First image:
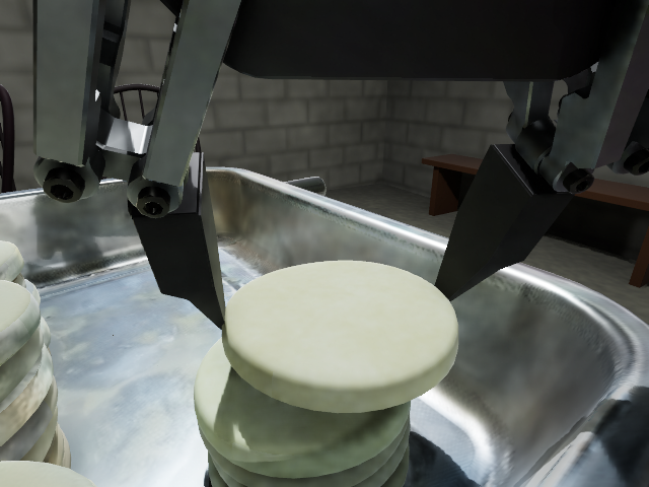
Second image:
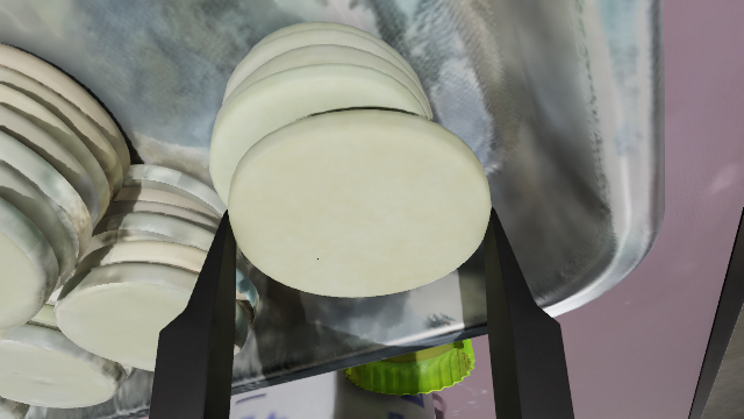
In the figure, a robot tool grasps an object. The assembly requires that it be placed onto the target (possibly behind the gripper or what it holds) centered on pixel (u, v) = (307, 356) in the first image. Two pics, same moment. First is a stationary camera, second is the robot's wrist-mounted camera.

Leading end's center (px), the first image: (338, 326)
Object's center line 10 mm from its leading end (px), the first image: (339, 301)
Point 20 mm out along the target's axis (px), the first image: (306, 307)
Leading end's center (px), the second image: (360, 208)
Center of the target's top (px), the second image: (326, 183)
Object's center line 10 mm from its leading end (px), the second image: (361, 233)
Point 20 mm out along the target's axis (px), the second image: (323, 228)
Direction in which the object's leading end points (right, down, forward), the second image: [-0.03, -0.71, 0.70]
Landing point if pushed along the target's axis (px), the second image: (360, 184)
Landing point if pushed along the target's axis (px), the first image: (338, 353)
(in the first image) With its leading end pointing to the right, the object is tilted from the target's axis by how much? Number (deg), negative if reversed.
-1
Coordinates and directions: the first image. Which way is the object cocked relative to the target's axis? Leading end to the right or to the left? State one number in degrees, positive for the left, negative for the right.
1
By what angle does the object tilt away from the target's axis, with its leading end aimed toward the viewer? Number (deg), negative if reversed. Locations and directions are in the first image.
0
